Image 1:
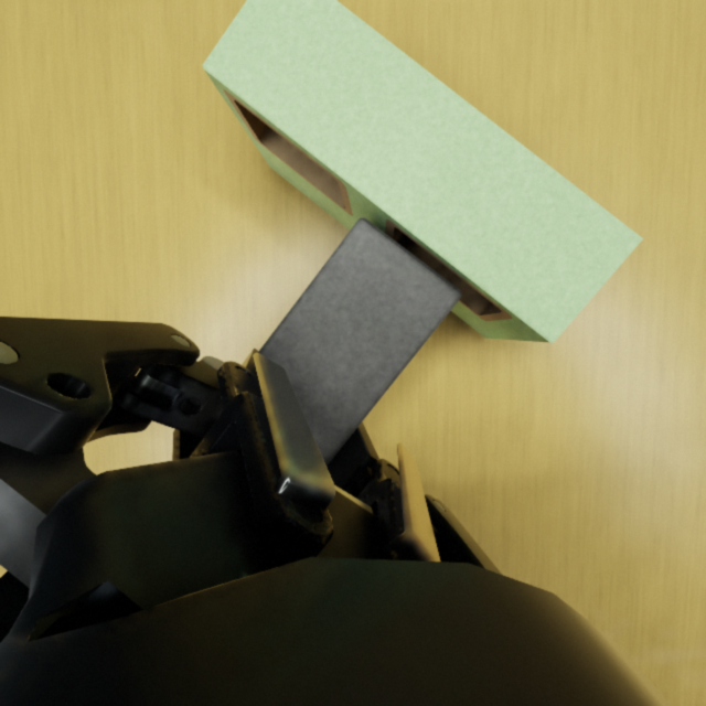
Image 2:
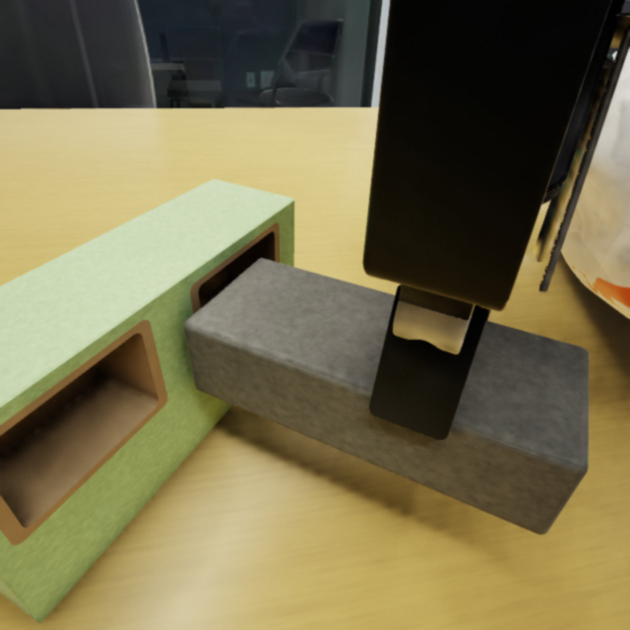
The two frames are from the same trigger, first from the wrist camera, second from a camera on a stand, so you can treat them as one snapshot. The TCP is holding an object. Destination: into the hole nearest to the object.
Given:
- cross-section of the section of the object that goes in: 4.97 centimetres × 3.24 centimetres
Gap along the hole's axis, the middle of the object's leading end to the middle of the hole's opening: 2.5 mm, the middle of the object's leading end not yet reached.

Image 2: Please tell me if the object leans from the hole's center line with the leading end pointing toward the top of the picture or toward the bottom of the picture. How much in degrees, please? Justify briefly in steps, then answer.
Leading end at (227, 319)
50 mm back along its center line: (347, 360)
If it were straight, that would be at (346, 363)
The difference has a component of 2.9 px toward the top of the picture
At about 2.89 px/mm, that's 2.9 / 2.89 = 1.0 mm
Its tail end leans asin(1.0 / 50) = 1° that way, so its leading end points toward the bottom of the picture
So: 1° down
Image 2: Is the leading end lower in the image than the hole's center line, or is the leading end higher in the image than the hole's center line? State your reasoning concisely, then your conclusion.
Leading end at (227, 319), hole at (242, 291)
Gap along the axis ≈ 2.5 mm
Pushed straight in, it lands at (222, 317)
Its miss has a component of 31.8 px toward the bottom of the picture
Scale that way ≈ 2.53 px/mm
Offset = 31.8 / 2.53 = 12.6 mm
So: lower
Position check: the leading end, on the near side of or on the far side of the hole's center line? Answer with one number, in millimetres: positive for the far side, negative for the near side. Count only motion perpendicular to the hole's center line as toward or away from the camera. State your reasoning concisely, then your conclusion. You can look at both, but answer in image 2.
Image 2: leading end at (227, 319), hole at (242, 291)
Image 1: leading end at (409, 261), hole at (441, 275)
Let g be the gap along the axis, d the offset away from image 2's camera, and s the offset downward in image 2
s ≈ 12.5 mm
In image 2 it looks -1.8 mm out along the axis: 0.87 g + 0.5 d - 0.02 s = -1.8
In image 1 it looks -14.1 mm across the axis (right is positive): 0.71 d - 0.7 s = -14.1
Solving: g = 2.5 mm, d = -7.5 mm
So: -7.5
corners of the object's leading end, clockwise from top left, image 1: (361, 213), (465, 292), (449, 300), (364, 235)
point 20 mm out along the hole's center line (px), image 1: (410, 314)
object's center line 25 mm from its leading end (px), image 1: (373, 308)
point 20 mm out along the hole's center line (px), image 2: (285, 305)
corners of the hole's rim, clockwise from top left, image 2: (197, 287), (274, 229), (275, 293), (208, 358)
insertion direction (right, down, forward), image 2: [-0.89, -0.30, 0.35]
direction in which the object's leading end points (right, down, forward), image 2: [-0.90, -0.28, 0.34]
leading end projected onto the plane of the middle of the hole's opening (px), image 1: (413, 256)
